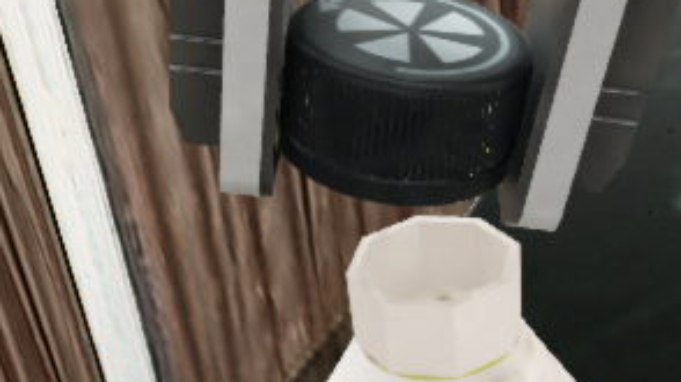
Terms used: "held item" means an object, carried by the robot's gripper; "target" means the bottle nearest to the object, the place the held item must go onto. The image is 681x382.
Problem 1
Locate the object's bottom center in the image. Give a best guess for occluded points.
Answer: [394, 143]
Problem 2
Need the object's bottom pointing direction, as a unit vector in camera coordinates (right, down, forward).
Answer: [-0.10, 0.79, 0.60]
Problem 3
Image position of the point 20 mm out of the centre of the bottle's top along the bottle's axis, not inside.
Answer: [423, 134]
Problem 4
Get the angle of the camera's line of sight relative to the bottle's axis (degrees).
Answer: 58
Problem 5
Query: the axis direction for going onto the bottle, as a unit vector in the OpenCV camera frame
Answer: [0.11, 0.82, 0.56]
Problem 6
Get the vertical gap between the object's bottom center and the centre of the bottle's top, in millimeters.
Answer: 21
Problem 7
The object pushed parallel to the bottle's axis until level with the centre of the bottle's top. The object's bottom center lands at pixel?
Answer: [408, 273]
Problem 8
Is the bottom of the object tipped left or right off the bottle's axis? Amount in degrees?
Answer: 13° left
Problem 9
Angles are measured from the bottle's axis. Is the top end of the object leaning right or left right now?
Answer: Right
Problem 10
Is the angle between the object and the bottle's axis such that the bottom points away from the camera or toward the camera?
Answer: away
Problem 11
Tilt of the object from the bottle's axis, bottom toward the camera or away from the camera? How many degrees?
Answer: 3° away
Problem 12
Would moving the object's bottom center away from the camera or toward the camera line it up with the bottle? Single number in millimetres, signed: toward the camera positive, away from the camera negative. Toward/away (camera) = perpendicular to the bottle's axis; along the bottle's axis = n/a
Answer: -4
